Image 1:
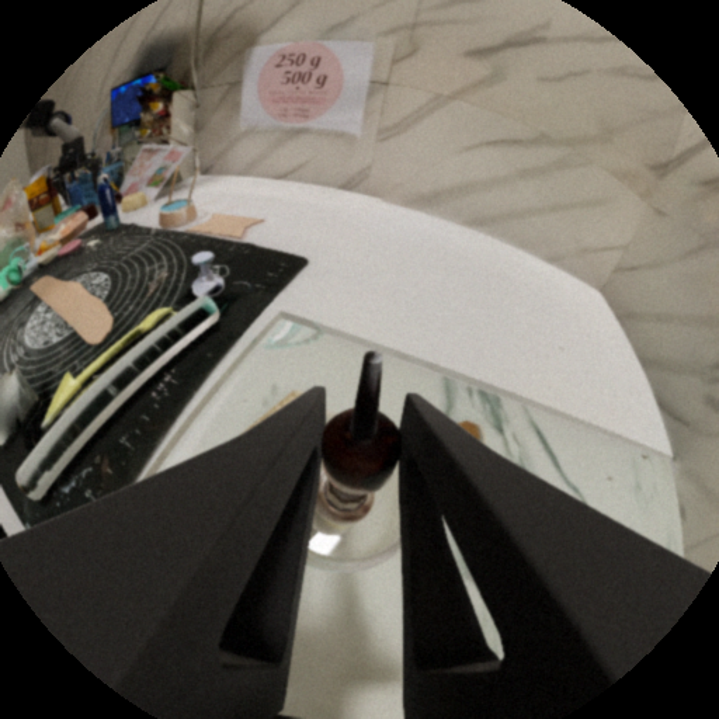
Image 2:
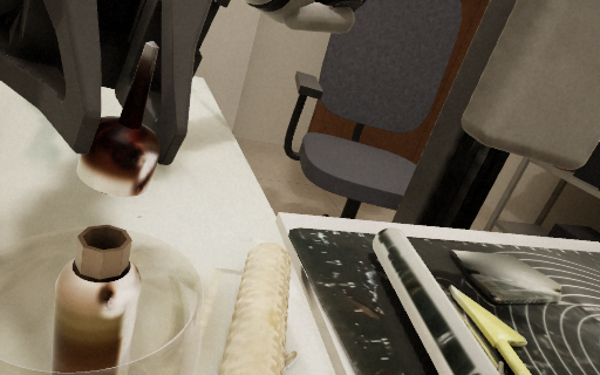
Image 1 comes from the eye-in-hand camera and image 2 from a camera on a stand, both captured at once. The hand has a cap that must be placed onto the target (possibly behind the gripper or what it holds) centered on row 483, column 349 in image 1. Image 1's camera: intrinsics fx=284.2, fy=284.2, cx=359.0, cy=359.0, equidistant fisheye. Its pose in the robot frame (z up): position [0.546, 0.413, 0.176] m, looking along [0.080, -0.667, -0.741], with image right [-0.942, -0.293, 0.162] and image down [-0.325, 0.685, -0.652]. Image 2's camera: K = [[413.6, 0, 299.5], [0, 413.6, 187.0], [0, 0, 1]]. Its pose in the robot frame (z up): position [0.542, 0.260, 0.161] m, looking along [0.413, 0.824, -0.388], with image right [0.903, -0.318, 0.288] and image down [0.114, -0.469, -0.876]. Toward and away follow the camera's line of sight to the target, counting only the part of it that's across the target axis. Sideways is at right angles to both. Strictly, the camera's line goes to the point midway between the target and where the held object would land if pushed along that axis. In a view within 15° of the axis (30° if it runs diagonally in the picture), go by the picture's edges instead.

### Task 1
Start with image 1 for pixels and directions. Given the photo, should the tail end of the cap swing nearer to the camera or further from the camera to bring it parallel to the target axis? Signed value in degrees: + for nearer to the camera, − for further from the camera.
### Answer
2
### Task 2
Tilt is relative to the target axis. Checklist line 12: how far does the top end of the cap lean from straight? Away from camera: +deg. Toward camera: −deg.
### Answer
2°
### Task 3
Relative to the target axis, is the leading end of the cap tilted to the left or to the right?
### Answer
right
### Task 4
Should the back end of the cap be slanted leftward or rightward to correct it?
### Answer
It should be slanted rightward.
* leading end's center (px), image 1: (358, 464)
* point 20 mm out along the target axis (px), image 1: (359, 464)
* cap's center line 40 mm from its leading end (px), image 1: (372, 365)
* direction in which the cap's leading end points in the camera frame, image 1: [-0.06, 0.72, 0.69]
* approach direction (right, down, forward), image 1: [-0.16, 0.65, 0.74]
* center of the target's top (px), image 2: (105, 238)
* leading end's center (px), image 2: (113, 180)
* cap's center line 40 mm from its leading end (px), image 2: (150, 53)
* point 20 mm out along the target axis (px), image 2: (112, 182)
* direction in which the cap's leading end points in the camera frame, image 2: [-0.41, 0.83, 0.38]
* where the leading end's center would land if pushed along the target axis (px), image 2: (106, 237)
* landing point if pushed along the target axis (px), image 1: (348, 483)
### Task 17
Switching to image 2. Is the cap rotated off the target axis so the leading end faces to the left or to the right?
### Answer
left
